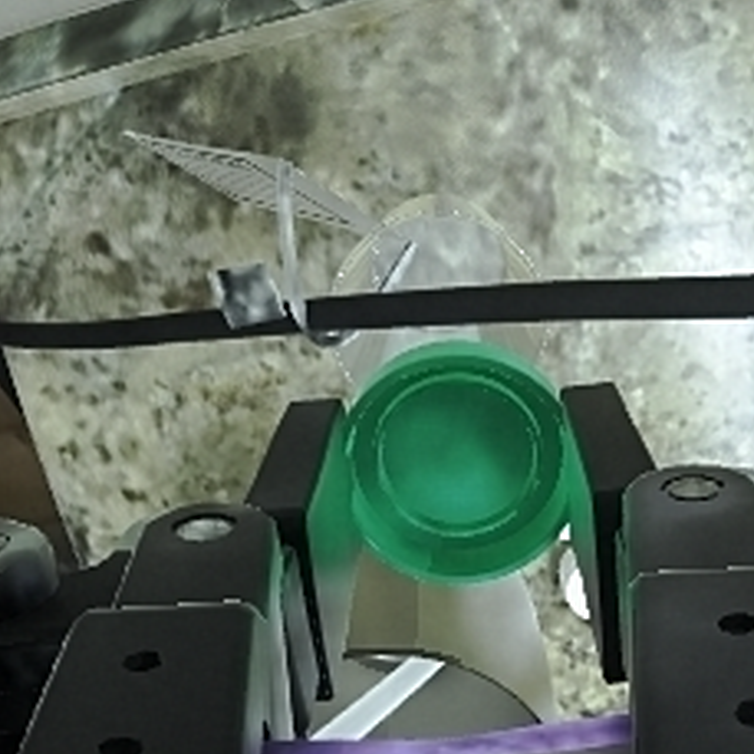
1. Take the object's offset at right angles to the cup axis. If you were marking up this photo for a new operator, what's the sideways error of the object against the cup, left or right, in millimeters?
Right, 2.9 mm

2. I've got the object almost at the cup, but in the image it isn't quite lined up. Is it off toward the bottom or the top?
top

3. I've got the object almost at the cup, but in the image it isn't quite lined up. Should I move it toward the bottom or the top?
bottom
